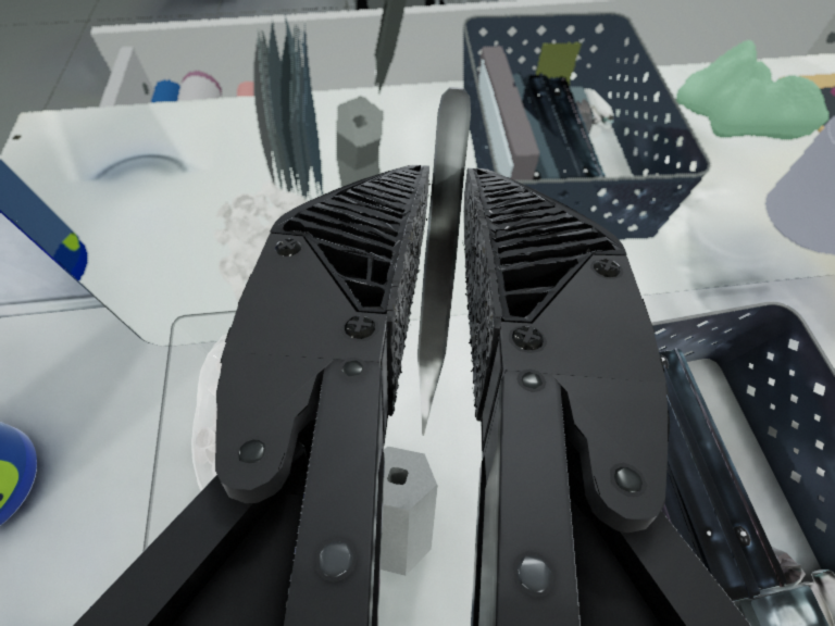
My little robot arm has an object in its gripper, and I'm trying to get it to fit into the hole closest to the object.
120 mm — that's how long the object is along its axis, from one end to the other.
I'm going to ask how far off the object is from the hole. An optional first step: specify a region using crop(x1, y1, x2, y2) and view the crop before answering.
crop(320, 320, 510, 510)
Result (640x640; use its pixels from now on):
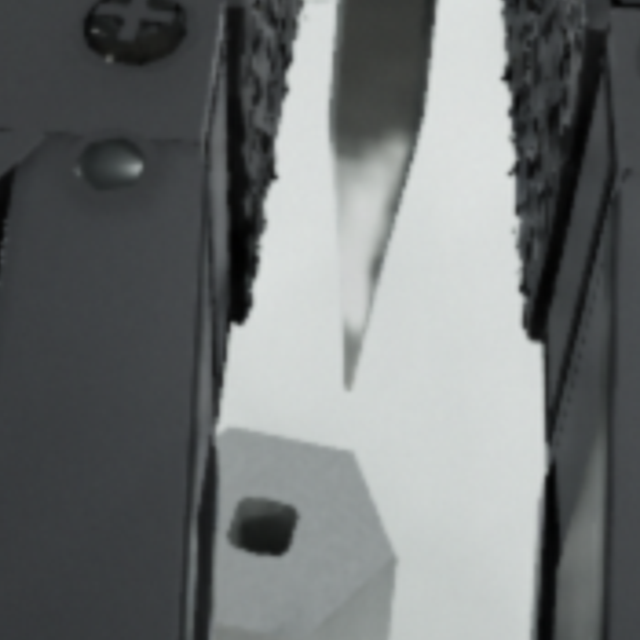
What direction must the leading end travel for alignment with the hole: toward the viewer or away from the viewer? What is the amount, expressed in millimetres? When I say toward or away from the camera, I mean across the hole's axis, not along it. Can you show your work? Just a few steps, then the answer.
Leading end at (352, 370), hole at (263, 526)
Gap along the axis ≈ 32.0 mm
Pushed straight in, it lands at (339, 552)
Its miss has a component of 21.7 px toward the viewer
Scale that way ≈ 6.61 px/mm
Offset = 21.7 / 6.61 = 3.3 mm
=> Away, 3.3 mm
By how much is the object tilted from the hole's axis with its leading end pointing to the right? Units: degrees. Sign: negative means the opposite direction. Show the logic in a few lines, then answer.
Leading end at (352, 370)
50 mm back along its center line: (386, 2)
If it were straight, that would be at (379, 6)
The difference has a component of 7.3 px to the right
At about 10.22 px/mm, that's 7.3 / 10.22 = 0.7 mm
Its rear end leans asin(0.7 / 50) = 1° that way, so its leading end points to the left
=> -1
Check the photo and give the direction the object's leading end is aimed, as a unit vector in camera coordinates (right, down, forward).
[-0.06, 0.85, 0.53]
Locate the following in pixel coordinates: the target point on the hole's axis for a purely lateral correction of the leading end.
(269, 344)
